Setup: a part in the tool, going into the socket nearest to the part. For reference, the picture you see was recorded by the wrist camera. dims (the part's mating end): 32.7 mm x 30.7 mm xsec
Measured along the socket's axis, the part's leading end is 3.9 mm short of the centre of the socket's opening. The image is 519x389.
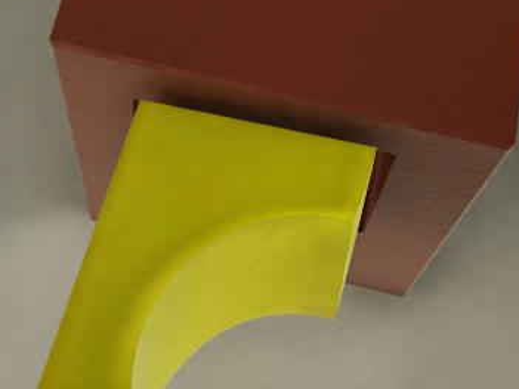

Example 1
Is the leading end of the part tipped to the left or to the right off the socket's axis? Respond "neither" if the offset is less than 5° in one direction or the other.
neither

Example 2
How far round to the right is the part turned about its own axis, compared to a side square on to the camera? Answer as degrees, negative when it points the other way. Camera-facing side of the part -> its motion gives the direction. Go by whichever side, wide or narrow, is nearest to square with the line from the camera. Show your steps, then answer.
Across its leading end, its midline runs from [139, 143] to [365, 204]
Square to the camera, that would run from [139, 138] to [363, 208]
So it's rolled about 4° to the left
So: -4

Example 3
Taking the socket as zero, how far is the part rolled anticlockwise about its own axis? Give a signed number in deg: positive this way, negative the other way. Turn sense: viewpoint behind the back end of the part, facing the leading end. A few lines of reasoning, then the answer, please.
Across its leading end, its midline runs from [139, 143] to [365, 204]
Matched to the socket, that would run from [139, 141] to [364, 206]
So it's rolled about 2° anticlockwise
So: +2

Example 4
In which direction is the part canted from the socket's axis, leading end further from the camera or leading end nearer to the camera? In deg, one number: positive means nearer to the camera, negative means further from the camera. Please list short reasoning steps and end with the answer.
If it were straight, the part would be seen about 73° from end-on
It's seen about 63° from end-on
Its back end leans 73 - 63 = 10° nearer to the camera, so its leading end points further from the camera
So: -10

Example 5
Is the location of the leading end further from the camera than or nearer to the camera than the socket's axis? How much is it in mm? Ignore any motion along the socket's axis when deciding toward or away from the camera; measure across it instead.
nearer, 9.8 mm

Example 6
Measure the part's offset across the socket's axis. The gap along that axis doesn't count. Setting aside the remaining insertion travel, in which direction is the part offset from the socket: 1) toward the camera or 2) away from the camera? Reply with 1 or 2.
1

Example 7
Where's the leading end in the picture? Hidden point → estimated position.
[250, 173]

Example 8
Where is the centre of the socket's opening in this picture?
[253, 168]

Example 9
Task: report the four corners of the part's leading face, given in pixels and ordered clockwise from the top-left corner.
[136, 80], [382, 145], [351, 255], [141, 196]

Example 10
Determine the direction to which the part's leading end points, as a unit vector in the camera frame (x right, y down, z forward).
[0.30, -0.78, 0.55]

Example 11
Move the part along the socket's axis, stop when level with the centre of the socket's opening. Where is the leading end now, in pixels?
[256, 145]
